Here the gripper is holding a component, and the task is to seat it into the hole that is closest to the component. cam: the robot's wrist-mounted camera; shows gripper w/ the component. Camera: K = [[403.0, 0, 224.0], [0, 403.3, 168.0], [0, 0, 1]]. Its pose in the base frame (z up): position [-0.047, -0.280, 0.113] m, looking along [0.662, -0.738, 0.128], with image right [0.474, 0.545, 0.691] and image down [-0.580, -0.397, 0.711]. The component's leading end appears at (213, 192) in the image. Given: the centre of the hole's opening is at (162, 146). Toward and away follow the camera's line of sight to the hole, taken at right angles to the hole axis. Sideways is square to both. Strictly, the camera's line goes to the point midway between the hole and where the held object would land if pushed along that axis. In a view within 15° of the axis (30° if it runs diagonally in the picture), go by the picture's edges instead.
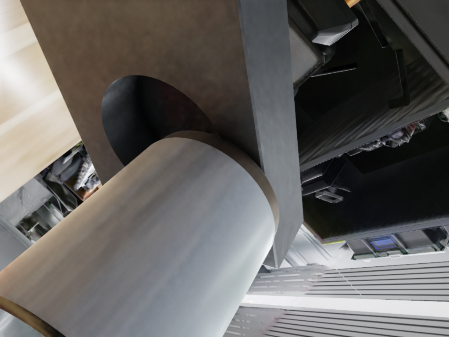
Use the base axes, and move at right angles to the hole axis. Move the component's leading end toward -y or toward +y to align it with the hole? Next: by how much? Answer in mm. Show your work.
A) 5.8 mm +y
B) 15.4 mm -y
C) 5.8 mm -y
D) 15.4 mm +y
Move to the right ≈ -32.2 mm, along [0.00, 0.09, 1.00]
Move further from the camera ≈ 2.9 mm, along [0.00, -1.00, 0.09]
y: -32.2 × 0.09 + 2.9 × -1.0 = -5.8 mm
Answer: C
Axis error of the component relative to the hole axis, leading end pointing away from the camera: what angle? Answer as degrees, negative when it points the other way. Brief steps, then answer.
Leading end at (213, 192)
50 mm back along its center line: (149, 271)
If it were straight, that would be at (149, 273)
The difference has a component of 1.7 px nearer to the camera
At about 1.14 px/mm, that's 1.7 / 1.14 = 1.5 mm
Its back end leans asin(1.5 / 50) = 2° that way, so its leading end points further from the camera
Answer: 2
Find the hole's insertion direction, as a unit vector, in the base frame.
[1.00, 0.00, 0.00]
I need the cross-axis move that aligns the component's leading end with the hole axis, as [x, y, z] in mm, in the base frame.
[0.0, -5.6, -31.9]
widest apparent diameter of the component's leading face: 146 px
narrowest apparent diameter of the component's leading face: 93 px
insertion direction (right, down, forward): [0.47, -0.58, 0.66]
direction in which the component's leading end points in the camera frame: [0.47, -0.56, 0.69]
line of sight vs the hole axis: 52°
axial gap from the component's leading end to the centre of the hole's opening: 1.8 mm
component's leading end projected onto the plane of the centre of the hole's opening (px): (215, 190)
